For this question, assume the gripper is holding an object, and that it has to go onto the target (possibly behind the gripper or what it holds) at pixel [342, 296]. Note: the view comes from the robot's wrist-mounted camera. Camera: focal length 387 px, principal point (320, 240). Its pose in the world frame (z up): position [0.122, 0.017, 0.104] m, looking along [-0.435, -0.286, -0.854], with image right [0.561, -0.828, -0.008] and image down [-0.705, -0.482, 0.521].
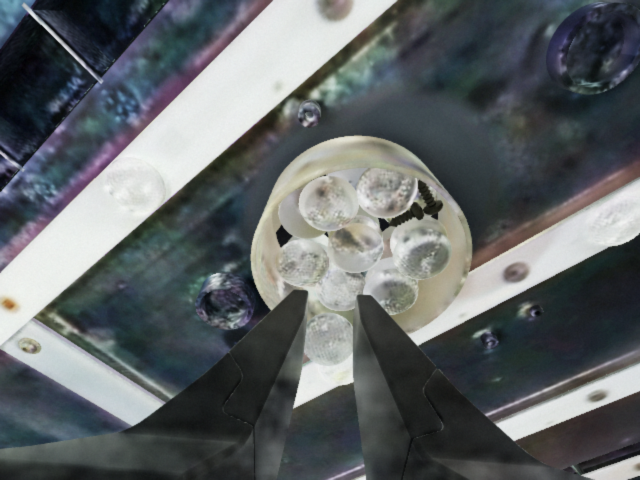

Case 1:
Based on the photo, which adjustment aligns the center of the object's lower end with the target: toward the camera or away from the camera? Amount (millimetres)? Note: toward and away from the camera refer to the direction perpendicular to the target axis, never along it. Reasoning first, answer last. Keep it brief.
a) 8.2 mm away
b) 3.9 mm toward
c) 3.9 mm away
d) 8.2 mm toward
Leading end at (328, 338), target at (342, 296)
Gap along the axis ≈ 8.2 mm
Pushed straight on, it lands at (328, 318)
Its miss has a component of 20.9 px away from the camera
Scale that way ≈ 2.56 px/mm
Offset = 20.9 / 2.56 = 8.2 mm
Answer: d

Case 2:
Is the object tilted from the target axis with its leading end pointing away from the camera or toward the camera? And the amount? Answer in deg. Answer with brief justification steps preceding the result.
Leading end at (328, 338)
10 mm back along its center line: (328, 354)
If it were straight, that would be at (328, 366)
The difference has a component of 9.9 px toward the camera
At about 2.65 px/mm, that's 9.9 / 2.65 = 3.7 mm
Its back end leans asin(3.7 / 10) = 22° that way, so its leading end points away from the camera
Answer: Away, 22°

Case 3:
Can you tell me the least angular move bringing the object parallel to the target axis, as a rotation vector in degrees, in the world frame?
[13, -18, 0]

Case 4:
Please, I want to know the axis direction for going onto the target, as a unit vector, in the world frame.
[0.00, 0.00, -1.00]

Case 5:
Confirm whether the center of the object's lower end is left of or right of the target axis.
Left

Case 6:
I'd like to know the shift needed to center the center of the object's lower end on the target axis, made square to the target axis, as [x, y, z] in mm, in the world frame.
[9.2, 1.3, 0.0]

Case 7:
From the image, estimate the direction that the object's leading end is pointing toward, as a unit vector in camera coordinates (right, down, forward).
[0.01, -0.17, 0.99]

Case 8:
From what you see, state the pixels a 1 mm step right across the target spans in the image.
3.4

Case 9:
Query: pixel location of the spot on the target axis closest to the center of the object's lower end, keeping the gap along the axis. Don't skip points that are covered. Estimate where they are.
(343, 316)
